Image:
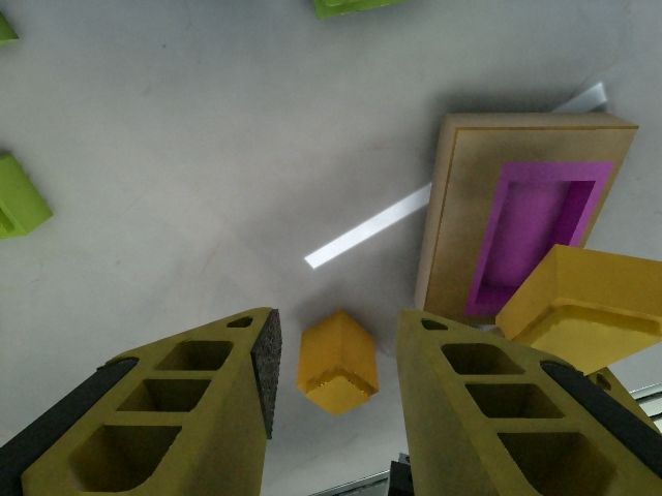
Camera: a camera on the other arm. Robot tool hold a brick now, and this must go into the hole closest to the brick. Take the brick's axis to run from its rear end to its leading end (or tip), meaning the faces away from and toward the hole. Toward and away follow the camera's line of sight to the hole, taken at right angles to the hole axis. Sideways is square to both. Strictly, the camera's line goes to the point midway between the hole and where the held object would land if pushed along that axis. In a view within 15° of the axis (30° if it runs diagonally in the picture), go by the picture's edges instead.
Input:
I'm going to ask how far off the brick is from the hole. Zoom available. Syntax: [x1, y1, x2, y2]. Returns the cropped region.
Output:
[332, 130, 662, 460]
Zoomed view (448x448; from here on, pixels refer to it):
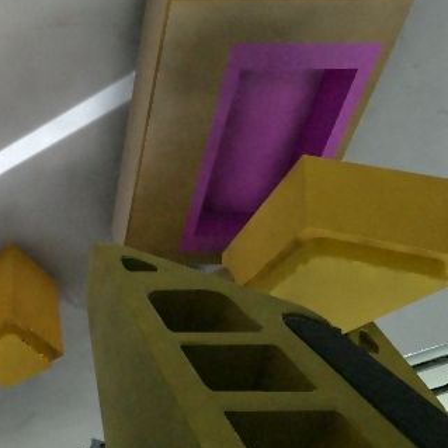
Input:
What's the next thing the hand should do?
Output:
Tilt the brick's rear end 28 degrees to the right and 8 degrees toward the viewer, pivoting on its leading end. Then slide it straight in.
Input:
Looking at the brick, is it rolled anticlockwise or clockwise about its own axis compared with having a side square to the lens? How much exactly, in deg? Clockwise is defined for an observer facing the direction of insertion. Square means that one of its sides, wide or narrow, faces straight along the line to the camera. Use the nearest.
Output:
24 degrees clockwise
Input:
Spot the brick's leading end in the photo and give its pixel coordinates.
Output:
(315, 224)
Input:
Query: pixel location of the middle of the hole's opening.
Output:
(266, 162)
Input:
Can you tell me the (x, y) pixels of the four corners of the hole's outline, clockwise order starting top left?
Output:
(240, 69), (358, 68), (287, 236), (193, 236)
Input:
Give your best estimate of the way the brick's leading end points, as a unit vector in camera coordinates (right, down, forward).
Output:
[0.27, -0.83, 0.49]
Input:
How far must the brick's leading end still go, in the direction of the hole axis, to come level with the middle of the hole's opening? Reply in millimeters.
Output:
30.9 mm
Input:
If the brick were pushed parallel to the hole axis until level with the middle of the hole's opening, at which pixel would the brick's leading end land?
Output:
(267, 162)
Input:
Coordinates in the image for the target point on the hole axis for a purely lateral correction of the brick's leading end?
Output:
(314, 223)
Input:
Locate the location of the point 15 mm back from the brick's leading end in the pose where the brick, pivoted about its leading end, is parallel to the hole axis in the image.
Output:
(345, 263)
